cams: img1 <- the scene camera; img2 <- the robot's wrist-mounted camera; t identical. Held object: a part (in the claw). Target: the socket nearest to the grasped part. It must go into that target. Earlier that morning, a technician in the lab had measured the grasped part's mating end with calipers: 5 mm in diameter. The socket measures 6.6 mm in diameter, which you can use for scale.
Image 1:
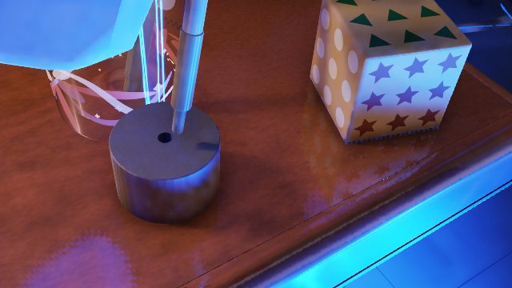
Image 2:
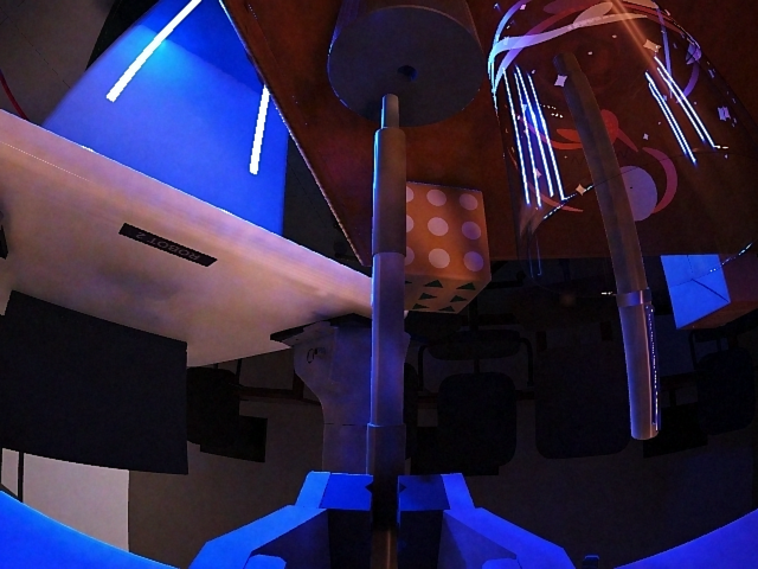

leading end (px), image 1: (177, 130)
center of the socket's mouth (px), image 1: (165, 137)
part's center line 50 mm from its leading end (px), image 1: (192, 32)
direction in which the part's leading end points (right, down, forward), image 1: [-0.20, 0.73, 0.65]
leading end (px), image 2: (390, 98)
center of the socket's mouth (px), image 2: (406, 73)
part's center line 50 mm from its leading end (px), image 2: (389, 251)
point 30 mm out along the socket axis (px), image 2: (407, 140)
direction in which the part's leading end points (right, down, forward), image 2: [0.02, -0.98, 0.22]
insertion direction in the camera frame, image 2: [0.03, -0.93, 0.37]
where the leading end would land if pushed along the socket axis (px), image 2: (390, 84)
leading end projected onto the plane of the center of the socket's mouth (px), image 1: (177, 142)
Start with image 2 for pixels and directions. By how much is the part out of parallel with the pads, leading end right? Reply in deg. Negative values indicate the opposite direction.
0.1
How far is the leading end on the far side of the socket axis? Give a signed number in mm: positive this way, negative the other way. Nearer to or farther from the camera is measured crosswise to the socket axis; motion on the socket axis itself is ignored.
4
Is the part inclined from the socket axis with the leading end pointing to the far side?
no
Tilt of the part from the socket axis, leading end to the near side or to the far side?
near side
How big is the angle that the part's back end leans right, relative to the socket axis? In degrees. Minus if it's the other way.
0.5
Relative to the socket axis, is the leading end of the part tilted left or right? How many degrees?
left, 0.5°
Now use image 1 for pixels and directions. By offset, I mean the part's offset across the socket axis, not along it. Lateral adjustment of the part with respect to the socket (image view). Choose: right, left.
Left
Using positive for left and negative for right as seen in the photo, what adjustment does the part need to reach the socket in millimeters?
+5 mm
